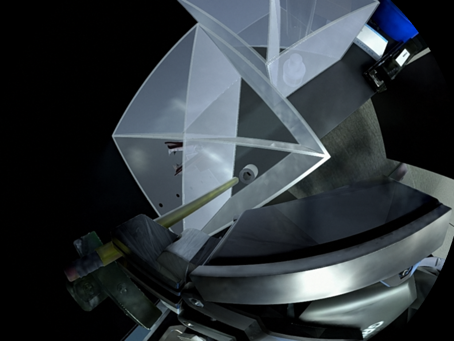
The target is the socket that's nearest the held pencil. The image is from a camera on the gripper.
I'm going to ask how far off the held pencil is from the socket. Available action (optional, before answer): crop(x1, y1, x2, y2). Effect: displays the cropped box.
crop(200, 130, 300, 230)
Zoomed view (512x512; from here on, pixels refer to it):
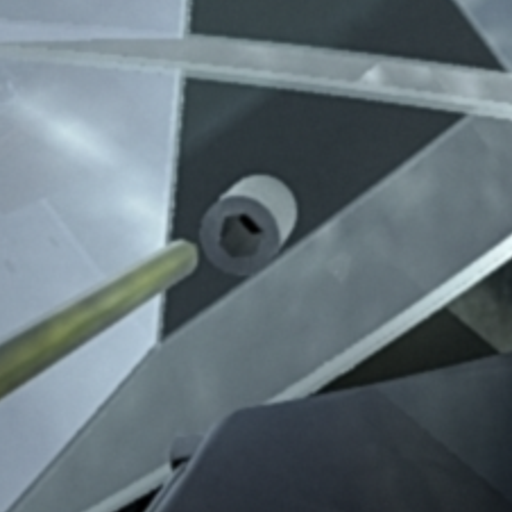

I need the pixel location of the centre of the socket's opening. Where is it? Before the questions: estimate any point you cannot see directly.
(238, 236)

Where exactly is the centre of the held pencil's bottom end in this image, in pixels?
(199, 246)

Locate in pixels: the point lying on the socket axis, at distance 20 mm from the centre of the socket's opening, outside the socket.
(223, 253)

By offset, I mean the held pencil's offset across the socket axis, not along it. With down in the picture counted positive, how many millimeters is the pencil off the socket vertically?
-5.0 mm

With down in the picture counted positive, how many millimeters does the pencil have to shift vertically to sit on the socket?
5.0 mm

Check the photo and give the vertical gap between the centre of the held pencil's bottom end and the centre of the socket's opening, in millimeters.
33.0 mm

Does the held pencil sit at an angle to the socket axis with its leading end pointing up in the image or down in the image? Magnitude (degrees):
Down, 2°

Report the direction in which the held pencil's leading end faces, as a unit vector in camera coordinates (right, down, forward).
[0.40, -0.16, 0.90]

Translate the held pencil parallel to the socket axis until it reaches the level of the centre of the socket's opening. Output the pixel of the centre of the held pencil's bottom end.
(228, 217)

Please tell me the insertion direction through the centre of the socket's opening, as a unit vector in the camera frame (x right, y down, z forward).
[0.31, -0.19, 0.93]

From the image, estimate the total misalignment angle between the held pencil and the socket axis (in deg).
6°

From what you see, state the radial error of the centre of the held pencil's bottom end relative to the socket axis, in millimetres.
5.9 mm
